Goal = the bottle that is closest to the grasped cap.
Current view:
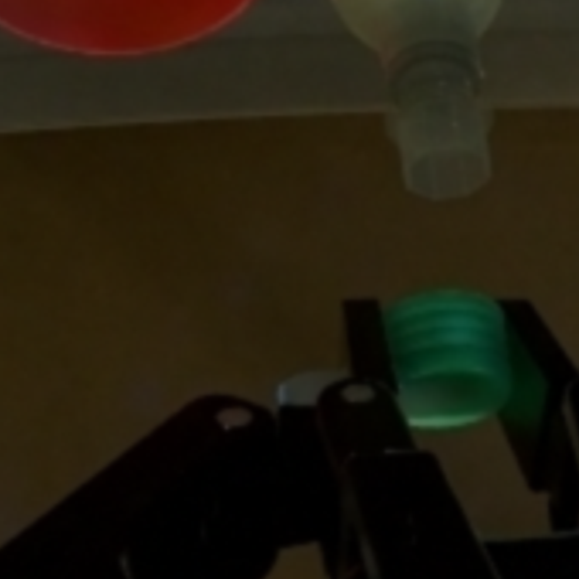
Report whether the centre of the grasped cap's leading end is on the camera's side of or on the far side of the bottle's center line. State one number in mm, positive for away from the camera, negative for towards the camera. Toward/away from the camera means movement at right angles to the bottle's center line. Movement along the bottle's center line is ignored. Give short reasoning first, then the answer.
Leading end at x=438, y=323, bottle at x=447, y=172
Gap along the axis ≈ 37.8 mm
Pushed straight on, it lands at x=421, y=168
Its miss has a component of 7.1 px towards the camera
Scale that way ≈ 2.78 px/mm
Offset = 7.1 / 2.78 = 2.6 mm
Final answer: -2.6
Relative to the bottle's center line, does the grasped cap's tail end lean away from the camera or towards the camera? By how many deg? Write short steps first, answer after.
If it were straight, the grasped cap would be seen about 63° from end-on
It's seen about 61° from end-on
Its tail end leans 63 - 61 = 2° towards the camera, so its leading end points away from the camera
Final answer: 2 degrees towards
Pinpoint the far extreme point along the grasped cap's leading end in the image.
x=442, y=353
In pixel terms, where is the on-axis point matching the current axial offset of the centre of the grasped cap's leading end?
x=466, y=326
